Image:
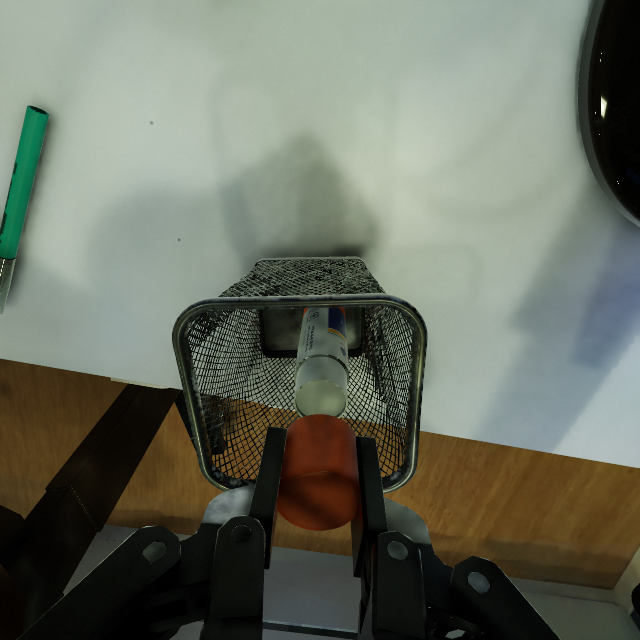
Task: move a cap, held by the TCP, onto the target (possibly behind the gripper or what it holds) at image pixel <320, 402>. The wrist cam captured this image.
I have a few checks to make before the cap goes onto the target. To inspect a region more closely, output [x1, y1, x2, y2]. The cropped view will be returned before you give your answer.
[200, 290, 420, 510]
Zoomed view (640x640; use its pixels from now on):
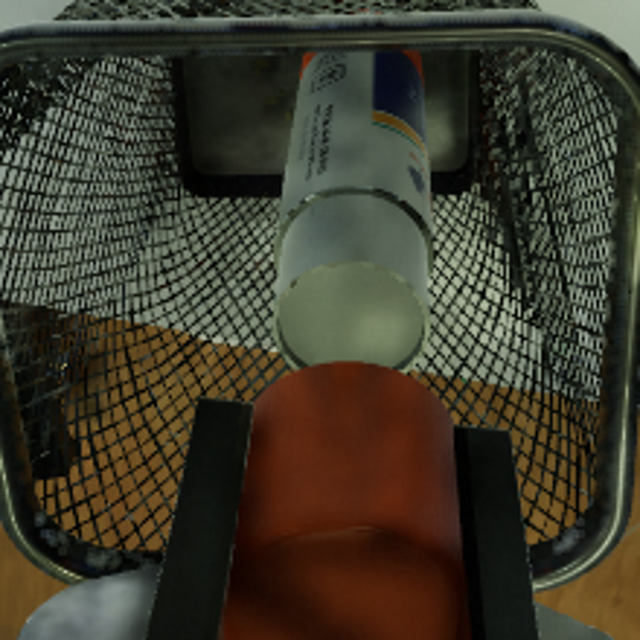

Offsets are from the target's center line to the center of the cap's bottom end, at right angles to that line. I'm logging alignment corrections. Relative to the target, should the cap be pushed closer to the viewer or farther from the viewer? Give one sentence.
It should be pushed farther from the viewer.

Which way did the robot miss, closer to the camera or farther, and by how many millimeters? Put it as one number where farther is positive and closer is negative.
-5 mm
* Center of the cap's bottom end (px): (348, 448)
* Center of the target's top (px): (351, 327)
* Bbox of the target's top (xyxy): [272, 261, 429, 389]
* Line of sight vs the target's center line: 37°
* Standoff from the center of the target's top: 31 mm
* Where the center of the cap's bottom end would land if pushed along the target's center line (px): (354, 299)
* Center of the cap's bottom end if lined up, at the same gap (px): (344, 479)
